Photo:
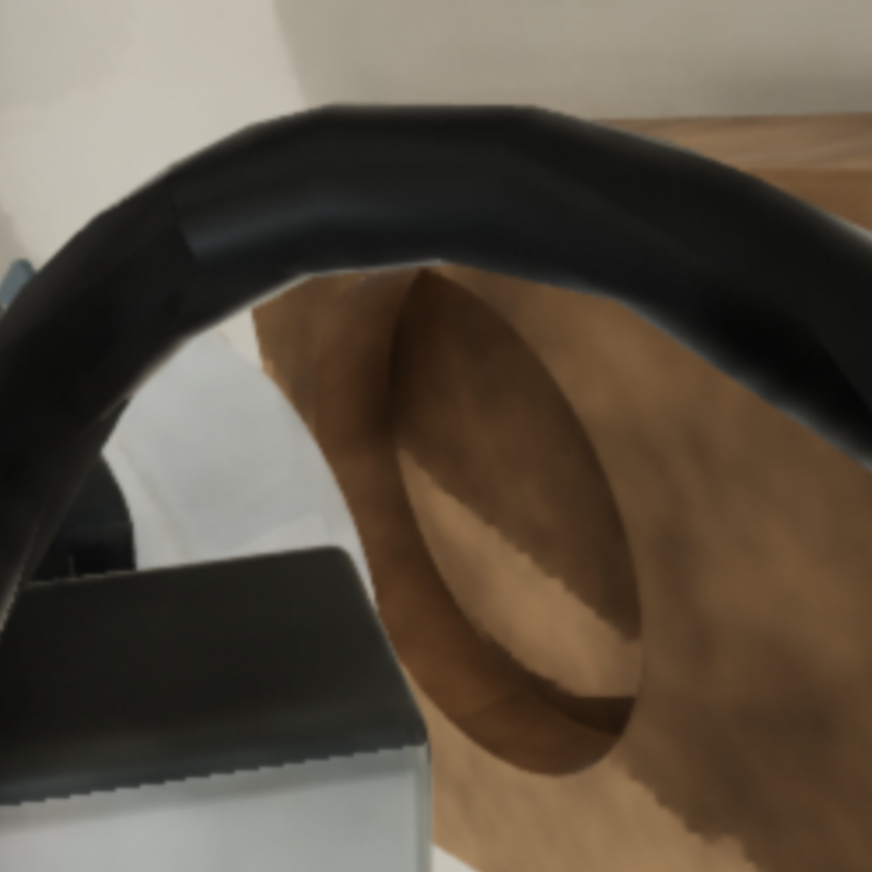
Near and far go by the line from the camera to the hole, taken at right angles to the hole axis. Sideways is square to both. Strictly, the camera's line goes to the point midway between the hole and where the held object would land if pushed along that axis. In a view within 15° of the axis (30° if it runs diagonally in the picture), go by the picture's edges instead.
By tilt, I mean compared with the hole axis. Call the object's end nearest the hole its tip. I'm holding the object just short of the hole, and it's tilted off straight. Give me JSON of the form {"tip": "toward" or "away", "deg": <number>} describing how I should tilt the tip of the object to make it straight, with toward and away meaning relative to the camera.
{"tip": "toward", "deg": 6}

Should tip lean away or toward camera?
toward

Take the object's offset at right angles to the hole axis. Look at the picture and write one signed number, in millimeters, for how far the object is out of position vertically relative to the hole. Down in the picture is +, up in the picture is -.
-7.5 mm

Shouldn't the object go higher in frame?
No

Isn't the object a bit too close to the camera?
Yes

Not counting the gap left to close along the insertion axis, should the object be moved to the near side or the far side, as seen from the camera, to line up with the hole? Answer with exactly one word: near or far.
far

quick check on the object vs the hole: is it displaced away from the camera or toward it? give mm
toward the camera, 8.0 mm

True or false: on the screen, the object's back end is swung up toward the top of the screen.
False

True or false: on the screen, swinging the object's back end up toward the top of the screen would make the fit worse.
False
